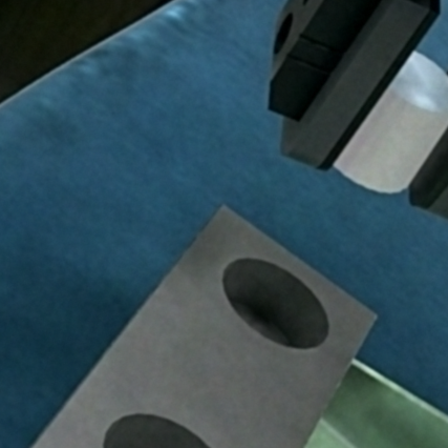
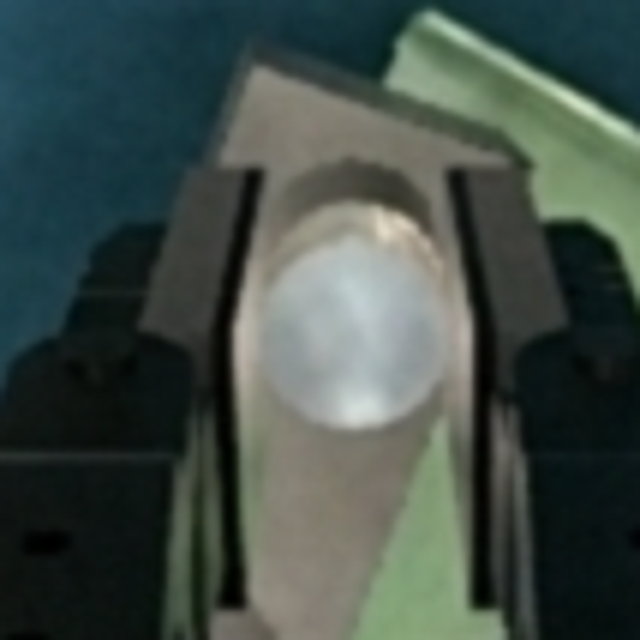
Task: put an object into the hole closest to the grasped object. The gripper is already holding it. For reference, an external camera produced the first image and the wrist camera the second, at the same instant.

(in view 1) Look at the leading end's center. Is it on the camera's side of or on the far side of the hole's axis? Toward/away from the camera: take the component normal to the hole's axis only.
far side
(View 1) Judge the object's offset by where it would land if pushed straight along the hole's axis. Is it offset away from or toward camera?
Away
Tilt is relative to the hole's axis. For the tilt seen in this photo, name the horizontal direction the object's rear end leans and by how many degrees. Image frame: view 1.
Left, 3°
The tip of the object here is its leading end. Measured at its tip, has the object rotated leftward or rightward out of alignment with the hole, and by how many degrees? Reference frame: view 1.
Rightward, 3°
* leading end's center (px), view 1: (363, 157)
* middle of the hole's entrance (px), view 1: (276, 303)
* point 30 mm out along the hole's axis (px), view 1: (376, 169)
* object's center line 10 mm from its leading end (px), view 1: (395, 108)
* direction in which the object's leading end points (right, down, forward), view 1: [-0.51, 0.70, 0.50]
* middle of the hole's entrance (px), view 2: (350, 252)
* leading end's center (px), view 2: (352, 289)
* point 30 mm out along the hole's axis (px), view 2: (371, 323)
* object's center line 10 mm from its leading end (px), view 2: (352, 317)
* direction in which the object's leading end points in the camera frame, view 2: [-0.04, -0.10, 0.99]
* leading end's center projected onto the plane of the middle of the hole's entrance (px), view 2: (334, 225)
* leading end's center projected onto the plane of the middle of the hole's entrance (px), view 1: (267, 287)
